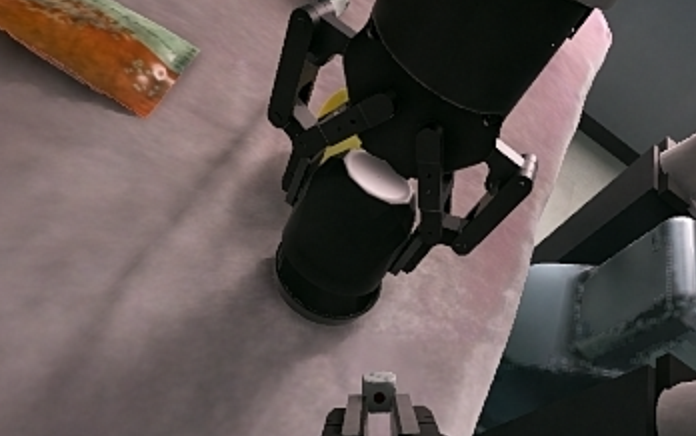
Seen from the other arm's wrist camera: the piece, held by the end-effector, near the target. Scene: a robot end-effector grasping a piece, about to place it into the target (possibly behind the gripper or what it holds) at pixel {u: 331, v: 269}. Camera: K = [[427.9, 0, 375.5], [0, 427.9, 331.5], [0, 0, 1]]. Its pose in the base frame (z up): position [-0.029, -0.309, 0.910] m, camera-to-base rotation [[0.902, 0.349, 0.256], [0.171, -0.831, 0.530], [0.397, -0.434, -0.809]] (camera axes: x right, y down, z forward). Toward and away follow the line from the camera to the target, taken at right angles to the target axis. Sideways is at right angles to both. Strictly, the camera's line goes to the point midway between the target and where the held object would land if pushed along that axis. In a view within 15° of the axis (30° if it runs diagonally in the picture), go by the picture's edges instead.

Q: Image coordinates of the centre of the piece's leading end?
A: (334, 253)
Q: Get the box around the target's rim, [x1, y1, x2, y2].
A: [278, 226, 378, 315]
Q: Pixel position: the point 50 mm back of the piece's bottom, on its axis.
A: (366, 198)
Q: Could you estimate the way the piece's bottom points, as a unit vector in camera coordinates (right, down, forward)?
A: [-0.46, 0.54, 0.71]
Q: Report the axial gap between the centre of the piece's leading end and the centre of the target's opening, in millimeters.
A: 22 mm
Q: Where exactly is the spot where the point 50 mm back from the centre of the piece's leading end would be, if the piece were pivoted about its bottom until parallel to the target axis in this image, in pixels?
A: (361, 204)
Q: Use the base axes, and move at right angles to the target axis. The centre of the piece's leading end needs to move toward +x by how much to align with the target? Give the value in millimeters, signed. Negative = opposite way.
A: 4
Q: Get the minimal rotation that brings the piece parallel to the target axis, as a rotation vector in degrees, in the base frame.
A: [9, -3, 0]
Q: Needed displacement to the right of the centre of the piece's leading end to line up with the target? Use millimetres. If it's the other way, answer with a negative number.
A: 4
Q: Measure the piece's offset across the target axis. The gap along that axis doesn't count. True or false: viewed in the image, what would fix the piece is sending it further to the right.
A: True
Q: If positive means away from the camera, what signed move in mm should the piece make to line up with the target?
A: +3 mm
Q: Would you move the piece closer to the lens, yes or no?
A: No
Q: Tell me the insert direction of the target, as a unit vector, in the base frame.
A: [0.00, 0.00, -1.00]
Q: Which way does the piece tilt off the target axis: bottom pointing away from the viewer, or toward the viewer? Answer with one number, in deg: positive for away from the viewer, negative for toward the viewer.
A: -8.9
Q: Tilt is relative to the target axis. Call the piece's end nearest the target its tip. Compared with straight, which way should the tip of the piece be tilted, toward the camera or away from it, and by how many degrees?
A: Away from the camera, 8.9°
